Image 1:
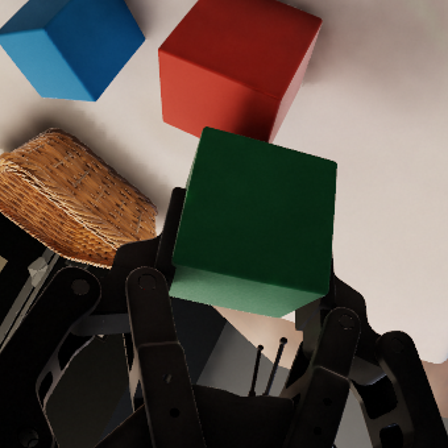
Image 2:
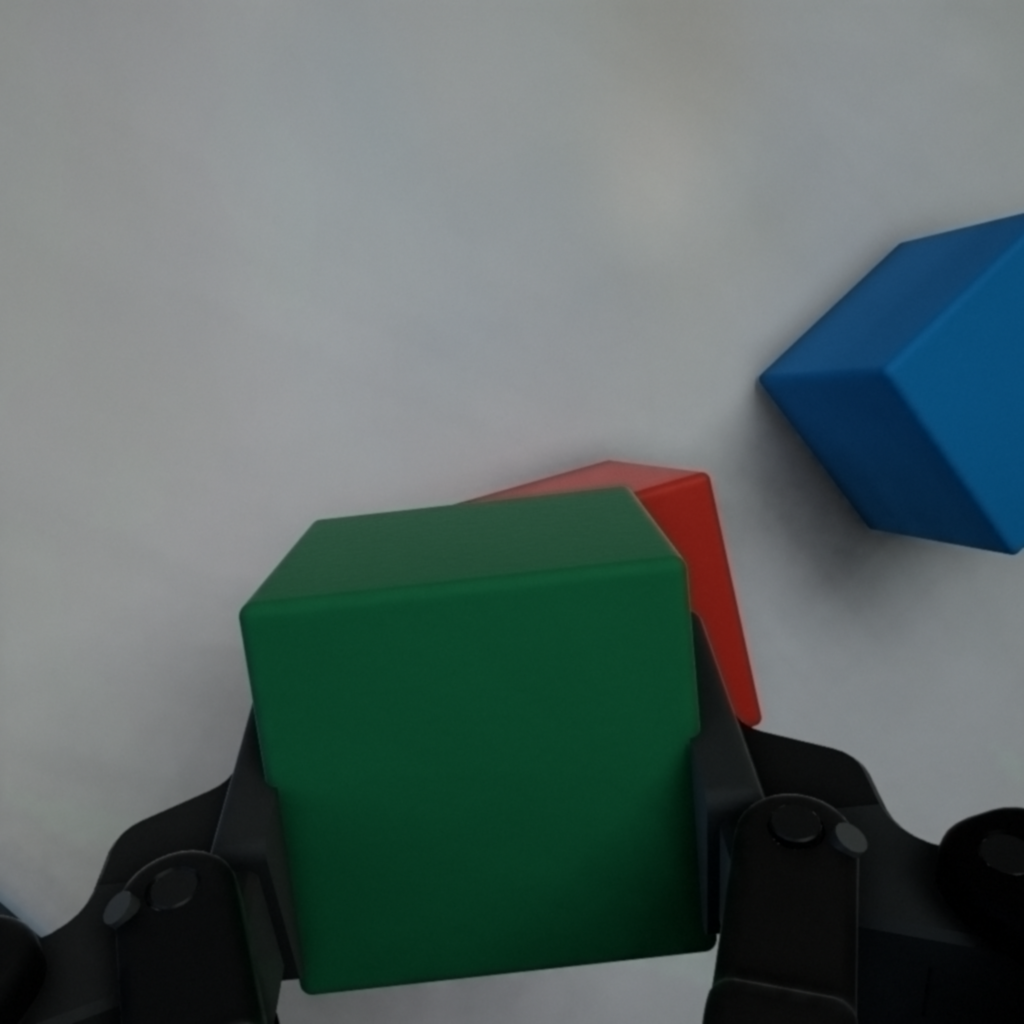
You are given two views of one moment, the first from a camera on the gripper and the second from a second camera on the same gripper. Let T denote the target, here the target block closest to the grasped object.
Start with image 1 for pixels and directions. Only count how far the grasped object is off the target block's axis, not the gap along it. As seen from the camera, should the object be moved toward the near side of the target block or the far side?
near
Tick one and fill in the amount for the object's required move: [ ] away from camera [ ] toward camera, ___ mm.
Toward camera, 5 mm
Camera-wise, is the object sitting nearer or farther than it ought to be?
farther
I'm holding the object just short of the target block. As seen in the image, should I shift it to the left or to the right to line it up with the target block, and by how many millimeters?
To the left, 27 mm
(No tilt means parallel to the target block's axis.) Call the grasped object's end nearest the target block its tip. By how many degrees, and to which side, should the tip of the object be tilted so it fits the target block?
15° to the right
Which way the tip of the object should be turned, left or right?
It should be turned to the right.
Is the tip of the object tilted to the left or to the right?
The tip is tilted to the left.
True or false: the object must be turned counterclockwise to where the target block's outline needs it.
True
